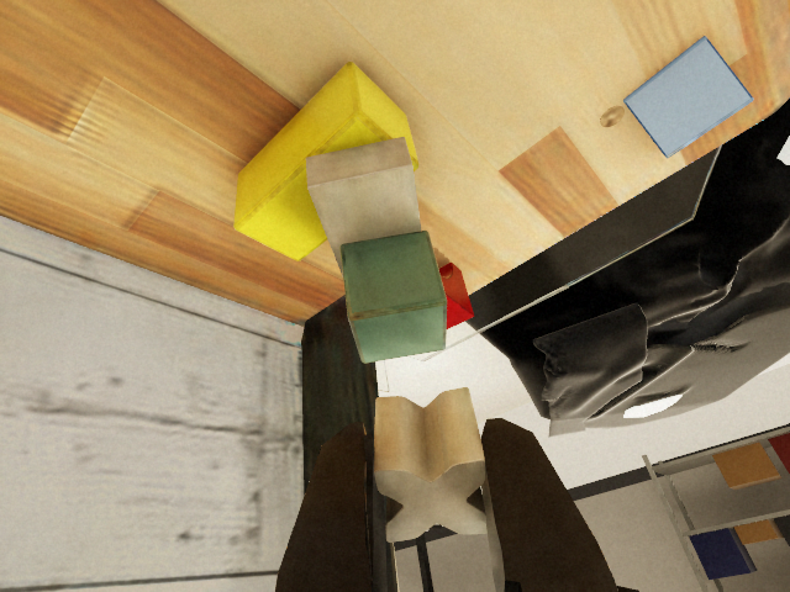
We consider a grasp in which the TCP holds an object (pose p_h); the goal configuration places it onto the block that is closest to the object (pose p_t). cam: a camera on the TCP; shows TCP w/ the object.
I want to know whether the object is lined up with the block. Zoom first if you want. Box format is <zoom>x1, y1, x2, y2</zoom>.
<zoom>220, 192, 620, 592</zoom>
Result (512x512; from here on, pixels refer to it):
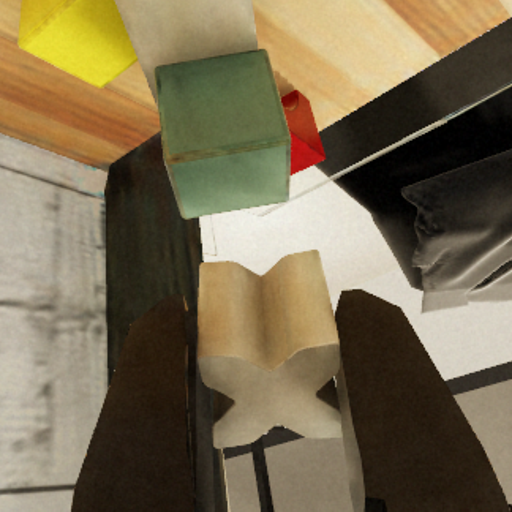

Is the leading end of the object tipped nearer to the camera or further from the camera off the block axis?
further

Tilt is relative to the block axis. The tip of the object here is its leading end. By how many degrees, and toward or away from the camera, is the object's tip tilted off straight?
28 degrees, away from the camera.

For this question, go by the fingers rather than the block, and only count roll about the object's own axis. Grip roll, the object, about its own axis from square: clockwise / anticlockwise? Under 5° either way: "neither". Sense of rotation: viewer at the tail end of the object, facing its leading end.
neither

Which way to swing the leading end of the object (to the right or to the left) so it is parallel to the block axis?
left

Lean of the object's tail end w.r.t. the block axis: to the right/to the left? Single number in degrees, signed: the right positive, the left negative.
-4
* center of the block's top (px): [232, 184]
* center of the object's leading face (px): [264, 300]
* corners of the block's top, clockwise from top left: [163, 161], [292, 140], [290, 203], [181, 221]
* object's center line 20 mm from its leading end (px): [271, 378]
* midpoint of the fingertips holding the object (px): [266, 327]
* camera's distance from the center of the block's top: 14.1 cm
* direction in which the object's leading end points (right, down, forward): [-0.01, -0.46, 0.89]
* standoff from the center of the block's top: 29.0 mm
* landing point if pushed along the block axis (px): [241, 183]
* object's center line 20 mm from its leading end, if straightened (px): [283, 400]
